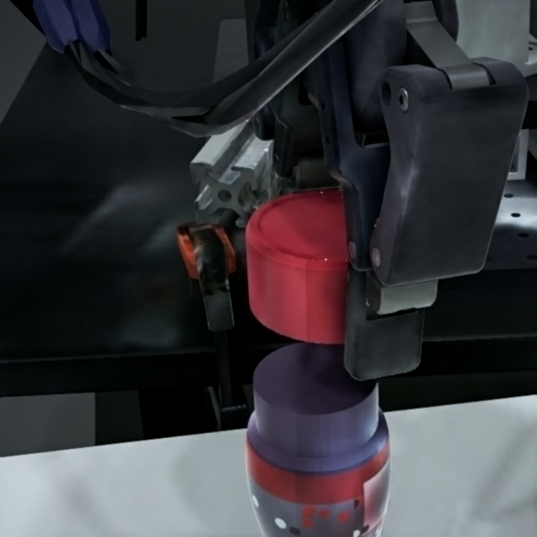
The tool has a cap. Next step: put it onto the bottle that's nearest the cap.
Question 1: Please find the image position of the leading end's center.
(332, 301)
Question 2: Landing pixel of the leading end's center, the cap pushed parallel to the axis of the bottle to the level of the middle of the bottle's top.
(334, 393)
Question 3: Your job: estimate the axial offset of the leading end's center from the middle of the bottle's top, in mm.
36.0
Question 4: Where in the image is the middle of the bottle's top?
(315, 376)
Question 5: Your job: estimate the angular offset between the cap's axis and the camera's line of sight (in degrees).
60.2
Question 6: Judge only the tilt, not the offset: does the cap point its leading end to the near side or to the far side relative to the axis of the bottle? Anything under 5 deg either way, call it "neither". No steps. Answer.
neither
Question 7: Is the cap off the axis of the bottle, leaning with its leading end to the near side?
Yes
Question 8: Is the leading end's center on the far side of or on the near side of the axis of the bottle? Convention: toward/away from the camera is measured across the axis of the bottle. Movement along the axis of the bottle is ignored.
Near side
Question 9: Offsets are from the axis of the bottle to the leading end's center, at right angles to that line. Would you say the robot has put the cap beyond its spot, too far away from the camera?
No
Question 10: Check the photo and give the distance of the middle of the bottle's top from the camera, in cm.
36.9 cm
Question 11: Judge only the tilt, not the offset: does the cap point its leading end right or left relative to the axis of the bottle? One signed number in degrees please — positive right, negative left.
-1.0
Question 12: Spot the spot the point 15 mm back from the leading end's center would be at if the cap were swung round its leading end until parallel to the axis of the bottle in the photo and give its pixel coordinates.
(331, 259)
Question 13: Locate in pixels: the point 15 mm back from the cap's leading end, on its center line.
(332, 258)
